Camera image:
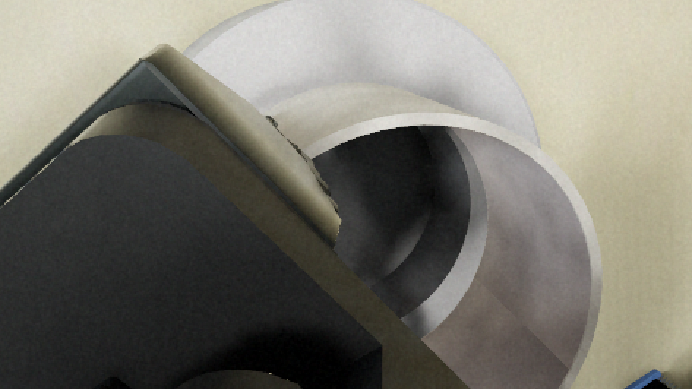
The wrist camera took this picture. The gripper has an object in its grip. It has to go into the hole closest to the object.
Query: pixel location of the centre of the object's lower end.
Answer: (354, 236)
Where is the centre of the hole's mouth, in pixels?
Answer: (357, 219)
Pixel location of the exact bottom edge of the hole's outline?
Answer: (357, 333)
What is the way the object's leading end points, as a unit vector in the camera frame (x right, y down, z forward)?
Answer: [-0.24, -0.25, 0.94]
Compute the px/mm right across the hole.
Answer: 3.0
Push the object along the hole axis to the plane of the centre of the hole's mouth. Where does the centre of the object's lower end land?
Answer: (322, 202)
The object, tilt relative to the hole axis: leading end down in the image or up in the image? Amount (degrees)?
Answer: up, 1°
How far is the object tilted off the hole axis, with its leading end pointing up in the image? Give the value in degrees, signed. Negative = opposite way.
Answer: 1
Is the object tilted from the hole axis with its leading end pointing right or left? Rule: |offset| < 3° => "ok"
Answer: right
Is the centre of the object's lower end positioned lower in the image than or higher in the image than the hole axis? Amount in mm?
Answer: higher, 6.7 mm
